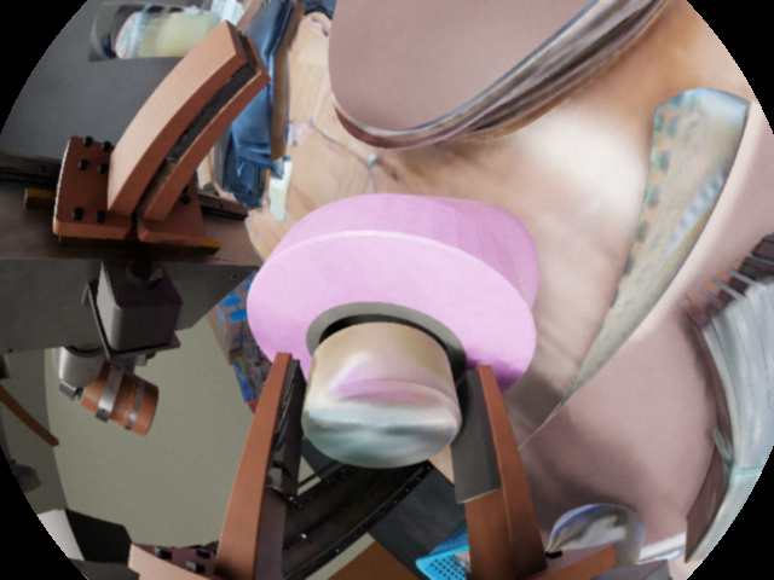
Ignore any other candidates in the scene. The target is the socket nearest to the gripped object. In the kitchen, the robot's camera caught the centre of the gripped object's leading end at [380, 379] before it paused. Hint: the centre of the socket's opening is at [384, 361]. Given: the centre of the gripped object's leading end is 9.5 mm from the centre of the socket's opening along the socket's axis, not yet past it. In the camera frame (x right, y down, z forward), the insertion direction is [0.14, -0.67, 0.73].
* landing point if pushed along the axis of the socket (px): [384, 356]
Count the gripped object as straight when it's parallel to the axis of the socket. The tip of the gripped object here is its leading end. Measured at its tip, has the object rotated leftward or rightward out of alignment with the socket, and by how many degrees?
Leftward, 9°
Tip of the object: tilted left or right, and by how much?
Left by 9°
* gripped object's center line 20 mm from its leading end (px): [381, 430]
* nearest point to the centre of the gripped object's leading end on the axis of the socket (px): [380, 384]
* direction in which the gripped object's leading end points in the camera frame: [-0.03, -0.52, 0.85]
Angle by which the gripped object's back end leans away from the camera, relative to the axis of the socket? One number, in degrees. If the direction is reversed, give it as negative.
-12
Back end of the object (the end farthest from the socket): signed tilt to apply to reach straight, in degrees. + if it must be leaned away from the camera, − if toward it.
12°
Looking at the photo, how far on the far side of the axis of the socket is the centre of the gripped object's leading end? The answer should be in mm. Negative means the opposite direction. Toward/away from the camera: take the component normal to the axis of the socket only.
-3.5
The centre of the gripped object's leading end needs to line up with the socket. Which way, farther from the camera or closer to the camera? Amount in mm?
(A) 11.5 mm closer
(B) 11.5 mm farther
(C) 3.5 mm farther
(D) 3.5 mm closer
C
